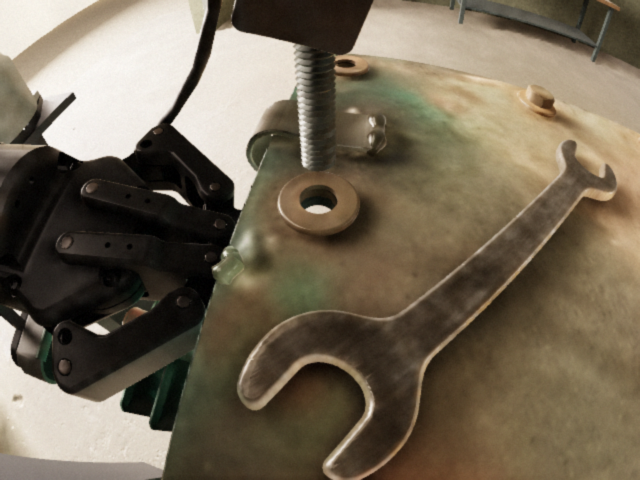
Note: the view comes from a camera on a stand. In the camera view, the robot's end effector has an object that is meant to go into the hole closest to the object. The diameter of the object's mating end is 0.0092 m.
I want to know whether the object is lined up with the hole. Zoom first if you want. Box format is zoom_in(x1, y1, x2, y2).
zoom_in(190, 40, 400, 250)
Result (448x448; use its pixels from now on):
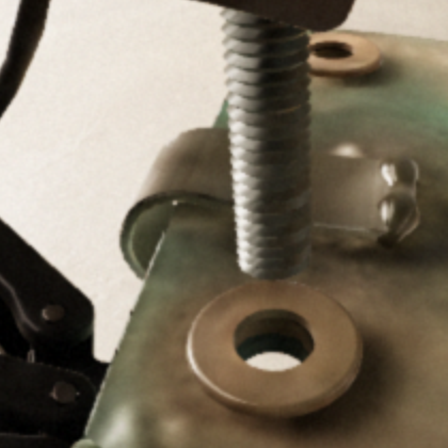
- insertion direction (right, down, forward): [0.00, 0.57, 0.82]
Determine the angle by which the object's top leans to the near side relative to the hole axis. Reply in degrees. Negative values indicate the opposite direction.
-5
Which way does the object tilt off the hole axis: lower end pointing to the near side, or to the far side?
near side
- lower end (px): (274, 262)
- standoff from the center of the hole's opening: 11 mm
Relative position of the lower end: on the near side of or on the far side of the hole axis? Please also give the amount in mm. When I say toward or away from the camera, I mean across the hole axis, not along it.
3 mm to the far side
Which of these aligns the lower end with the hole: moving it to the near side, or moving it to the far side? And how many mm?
3 mm to the near side
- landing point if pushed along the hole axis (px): (274, 324)
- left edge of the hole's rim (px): (232, 338)
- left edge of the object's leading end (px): (238, 263)
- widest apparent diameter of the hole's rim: 82 px
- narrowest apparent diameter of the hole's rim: 61 px
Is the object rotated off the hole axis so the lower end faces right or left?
right
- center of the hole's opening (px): (274, 338)
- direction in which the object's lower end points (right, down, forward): [0.03, 0.64, 0.77]
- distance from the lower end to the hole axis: 3 mm
